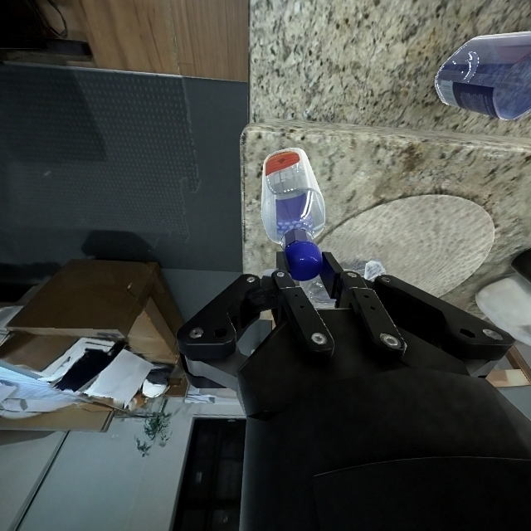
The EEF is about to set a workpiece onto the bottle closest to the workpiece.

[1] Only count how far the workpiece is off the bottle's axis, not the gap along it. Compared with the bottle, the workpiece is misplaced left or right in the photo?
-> Right
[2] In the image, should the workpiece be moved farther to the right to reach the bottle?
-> No
